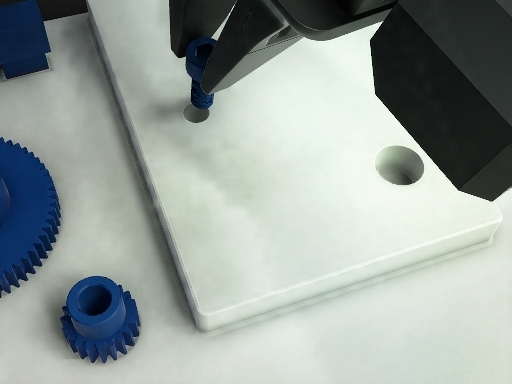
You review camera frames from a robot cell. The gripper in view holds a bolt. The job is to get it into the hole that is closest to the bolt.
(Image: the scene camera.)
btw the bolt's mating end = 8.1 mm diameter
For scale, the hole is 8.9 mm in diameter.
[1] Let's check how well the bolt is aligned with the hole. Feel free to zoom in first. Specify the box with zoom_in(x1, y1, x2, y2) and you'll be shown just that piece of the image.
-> zoom_in(130, 10, 260, 140)
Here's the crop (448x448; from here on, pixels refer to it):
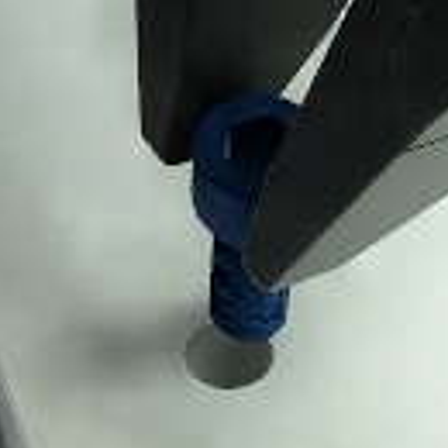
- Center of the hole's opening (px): (228, 353)
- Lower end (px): (248, 310)
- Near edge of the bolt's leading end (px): (248, 345)
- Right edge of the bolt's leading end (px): (288, 311)
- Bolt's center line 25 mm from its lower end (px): (260, 168)
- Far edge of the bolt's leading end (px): (247, 276)
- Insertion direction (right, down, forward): [-0.05, 0.56, 0.83]
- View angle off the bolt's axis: 32 degrees
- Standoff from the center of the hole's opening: 2.5 mm
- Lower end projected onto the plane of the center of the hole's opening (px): (248, 326)
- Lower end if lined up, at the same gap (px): (228, 338)
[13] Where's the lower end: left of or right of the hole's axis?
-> Right
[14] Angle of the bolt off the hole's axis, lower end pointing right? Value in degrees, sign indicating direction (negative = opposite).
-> -3
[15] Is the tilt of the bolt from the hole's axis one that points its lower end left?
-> Yes
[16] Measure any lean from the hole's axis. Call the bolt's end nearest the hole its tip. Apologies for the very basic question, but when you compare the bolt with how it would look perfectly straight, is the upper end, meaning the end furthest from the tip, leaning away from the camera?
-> No
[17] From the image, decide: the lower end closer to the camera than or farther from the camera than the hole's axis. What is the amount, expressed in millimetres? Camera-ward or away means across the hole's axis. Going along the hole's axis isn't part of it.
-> Farther, 3.6 mm
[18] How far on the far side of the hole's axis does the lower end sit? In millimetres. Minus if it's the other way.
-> +3.6
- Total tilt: 10 degrees
